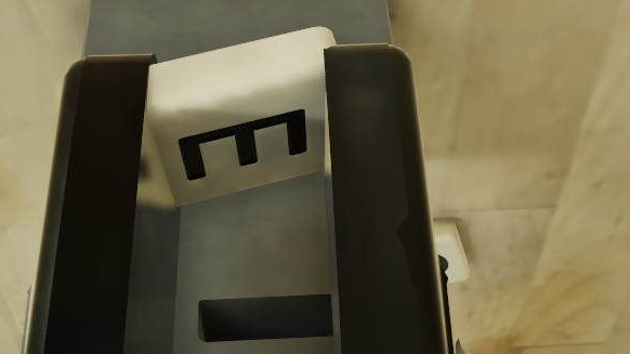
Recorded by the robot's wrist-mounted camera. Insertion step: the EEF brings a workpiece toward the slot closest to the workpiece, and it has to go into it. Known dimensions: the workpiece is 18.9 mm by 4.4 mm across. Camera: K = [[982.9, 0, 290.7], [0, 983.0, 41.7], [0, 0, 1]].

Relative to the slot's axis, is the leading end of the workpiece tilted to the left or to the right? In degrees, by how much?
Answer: right, 1 degree
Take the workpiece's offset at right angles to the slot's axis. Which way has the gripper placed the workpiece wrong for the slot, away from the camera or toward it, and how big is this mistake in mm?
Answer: Away from the camera, 3.3 mm.
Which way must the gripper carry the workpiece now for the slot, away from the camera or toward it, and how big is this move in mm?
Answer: Toward the camera, 3.3 mm.
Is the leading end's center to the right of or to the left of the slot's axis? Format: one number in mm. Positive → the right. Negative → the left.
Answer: -3.4
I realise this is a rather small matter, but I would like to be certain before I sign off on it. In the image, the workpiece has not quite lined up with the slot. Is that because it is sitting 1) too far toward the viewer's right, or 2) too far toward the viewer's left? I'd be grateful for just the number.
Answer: 2
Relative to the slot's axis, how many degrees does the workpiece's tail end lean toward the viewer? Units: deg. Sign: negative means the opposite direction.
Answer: 9
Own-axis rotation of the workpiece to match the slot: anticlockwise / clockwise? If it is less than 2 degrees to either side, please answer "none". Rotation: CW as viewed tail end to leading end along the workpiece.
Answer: clockwise
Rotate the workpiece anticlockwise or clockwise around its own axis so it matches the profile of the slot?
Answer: clockwise
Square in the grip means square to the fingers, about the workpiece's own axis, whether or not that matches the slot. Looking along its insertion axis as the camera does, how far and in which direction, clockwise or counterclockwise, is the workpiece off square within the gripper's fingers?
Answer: It's 13° counterclockwise off square in the fingers.
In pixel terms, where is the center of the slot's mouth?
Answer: [285, 316]
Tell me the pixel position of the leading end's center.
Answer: [243, 172]
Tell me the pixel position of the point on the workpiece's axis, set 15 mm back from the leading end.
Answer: [231, 93]
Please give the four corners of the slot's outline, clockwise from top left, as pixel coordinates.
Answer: [198, 300], [370, 292], [374, 334], [197, 342]
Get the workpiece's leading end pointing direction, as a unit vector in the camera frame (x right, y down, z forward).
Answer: [0.03, 0.56, 0.83]
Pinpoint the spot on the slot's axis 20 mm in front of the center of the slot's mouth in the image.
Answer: [281, 218]
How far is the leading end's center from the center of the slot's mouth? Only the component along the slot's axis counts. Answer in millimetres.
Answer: 23.3 mm
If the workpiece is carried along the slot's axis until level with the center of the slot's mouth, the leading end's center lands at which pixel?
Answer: [253, 292]
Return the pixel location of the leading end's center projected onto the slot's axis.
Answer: [280, 198]
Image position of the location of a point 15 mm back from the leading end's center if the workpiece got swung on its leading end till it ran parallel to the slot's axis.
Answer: [234, 69]
